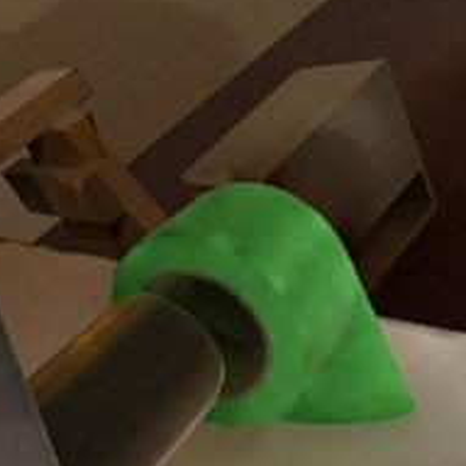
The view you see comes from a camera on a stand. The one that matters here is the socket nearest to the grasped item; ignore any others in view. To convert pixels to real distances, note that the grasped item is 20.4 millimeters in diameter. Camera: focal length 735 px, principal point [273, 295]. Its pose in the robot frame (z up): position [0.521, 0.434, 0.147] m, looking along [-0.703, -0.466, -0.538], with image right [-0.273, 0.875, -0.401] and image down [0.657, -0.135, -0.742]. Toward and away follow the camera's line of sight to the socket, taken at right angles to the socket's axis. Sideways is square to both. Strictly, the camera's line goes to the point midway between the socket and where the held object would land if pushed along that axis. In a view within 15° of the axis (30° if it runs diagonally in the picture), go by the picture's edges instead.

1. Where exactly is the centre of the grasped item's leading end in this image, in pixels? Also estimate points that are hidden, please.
[178, 337]
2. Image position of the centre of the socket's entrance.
[202, 337]
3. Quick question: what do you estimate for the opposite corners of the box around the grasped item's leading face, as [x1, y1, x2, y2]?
[131, 288, 228, 383]
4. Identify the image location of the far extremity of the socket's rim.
[169, 370]
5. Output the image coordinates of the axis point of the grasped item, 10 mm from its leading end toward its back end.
[135, 381]
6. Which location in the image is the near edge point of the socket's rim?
[240, 299]
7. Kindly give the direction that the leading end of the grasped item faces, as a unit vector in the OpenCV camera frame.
[0.51, -0.57, 0.65]
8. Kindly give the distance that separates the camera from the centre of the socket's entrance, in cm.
11.1 cm
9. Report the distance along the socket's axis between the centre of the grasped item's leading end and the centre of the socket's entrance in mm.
3.2 mm
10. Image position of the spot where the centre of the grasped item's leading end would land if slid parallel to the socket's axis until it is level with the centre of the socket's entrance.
[189, 326]
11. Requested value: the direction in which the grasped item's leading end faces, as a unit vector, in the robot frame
[-0.97, 0.22, -0.13]
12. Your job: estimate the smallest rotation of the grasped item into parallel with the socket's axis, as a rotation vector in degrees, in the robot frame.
[-2, -6, 8]
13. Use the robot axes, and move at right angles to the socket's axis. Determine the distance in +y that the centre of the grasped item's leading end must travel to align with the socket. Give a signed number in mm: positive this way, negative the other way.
1.6
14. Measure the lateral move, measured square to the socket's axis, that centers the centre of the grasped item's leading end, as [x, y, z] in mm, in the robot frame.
[0.6, 1.6, -1.9]
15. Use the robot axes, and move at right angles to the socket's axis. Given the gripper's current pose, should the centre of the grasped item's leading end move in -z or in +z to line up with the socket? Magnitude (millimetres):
1.9 mm -z
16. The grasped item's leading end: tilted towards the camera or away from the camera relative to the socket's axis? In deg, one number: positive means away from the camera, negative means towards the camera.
-10
